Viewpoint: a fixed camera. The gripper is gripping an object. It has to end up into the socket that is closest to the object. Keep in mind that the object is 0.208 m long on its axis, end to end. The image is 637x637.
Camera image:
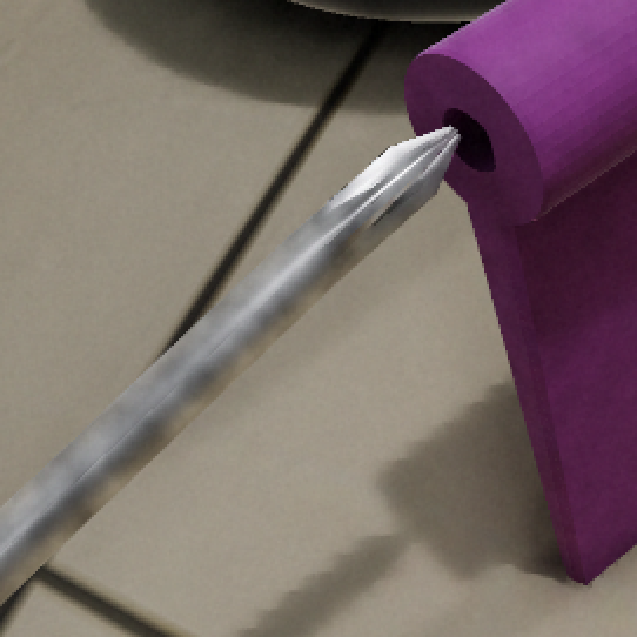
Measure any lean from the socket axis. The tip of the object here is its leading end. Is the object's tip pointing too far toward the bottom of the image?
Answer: No
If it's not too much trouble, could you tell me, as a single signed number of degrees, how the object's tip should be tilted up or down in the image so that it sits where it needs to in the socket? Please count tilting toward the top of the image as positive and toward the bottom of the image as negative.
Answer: -10.3°
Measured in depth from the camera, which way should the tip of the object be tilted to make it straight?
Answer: Away from the camera
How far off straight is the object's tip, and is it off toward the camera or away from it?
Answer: 10.2°, toward the camera
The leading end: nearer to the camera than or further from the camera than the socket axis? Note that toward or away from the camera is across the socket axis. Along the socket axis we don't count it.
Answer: Nearer
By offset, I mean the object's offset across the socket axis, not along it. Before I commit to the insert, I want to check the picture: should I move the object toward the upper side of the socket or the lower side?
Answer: Move it toward the lower side in the picture.
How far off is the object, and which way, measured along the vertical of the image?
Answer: 1 mm toward the top
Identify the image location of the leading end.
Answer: (455, 131)
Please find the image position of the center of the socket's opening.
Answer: (469, 140)
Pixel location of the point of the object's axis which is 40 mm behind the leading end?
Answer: (105, 461)
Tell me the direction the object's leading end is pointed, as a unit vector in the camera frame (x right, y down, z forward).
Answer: [0.73, -0.67, 0.09]
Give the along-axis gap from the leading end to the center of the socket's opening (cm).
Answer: 0.1 cm
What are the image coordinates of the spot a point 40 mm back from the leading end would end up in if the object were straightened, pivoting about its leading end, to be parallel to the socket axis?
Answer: (46, 392)
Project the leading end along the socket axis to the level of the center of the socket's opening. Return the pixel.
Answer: (465, 125)
